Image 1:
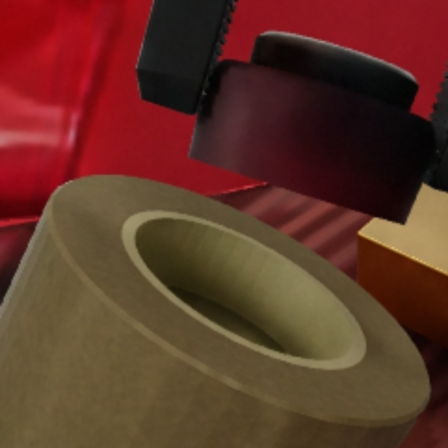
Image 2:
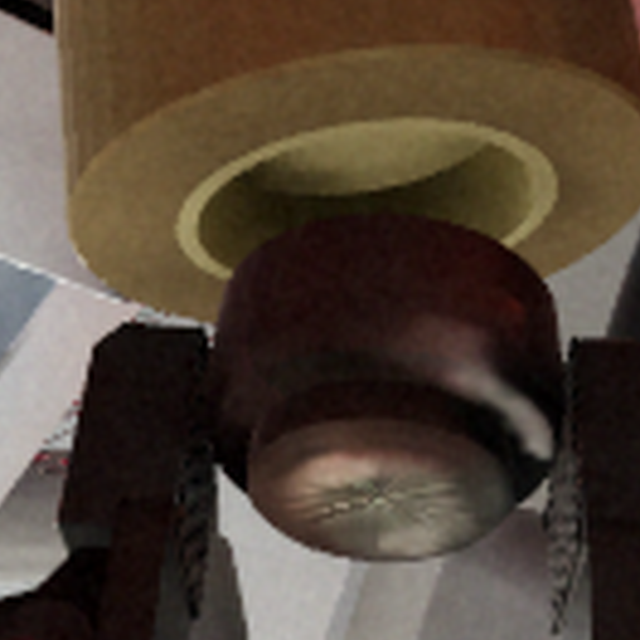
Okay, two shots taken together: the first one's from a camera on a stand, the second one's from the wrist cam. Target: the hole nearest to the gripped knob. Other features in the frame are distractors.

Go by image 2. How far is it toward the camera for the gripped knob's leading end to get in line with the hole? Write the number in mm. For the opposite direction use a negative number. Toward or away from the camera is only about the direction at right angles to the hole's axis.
-4.7
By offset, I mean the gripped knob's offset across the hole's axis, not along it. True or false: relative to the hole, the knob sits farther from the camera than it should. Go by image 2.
False
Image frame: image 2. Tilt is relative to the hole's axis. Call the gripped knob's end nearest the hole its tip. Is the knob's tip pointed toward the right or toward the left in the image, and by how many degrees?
Toward the right, 9°
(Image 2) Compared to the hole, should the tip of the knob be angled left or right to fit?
Left.
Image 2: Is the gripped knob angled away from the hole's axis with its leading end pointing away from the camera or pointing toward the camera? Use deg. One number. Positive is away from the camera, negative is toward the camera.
16
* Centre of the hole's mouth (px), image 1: (246, 285)
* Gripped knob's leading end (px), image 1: (295, 190)
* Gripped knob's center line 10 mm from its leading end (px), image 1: (320, 113)
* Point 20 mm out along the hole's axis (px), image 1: (322, 148)
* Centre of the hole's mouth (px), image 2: (367, 217)
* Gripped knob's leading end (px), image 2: (388, 325)
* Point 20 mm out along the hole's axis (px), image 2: (396, 426)
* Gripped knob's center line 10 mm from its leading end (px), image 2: (382, 424)
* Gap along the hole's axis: 12.5 mm
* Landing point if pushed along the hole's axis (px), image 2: (369, 193)
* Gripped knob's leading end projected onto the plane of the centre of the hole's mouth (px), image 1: (250, 272)
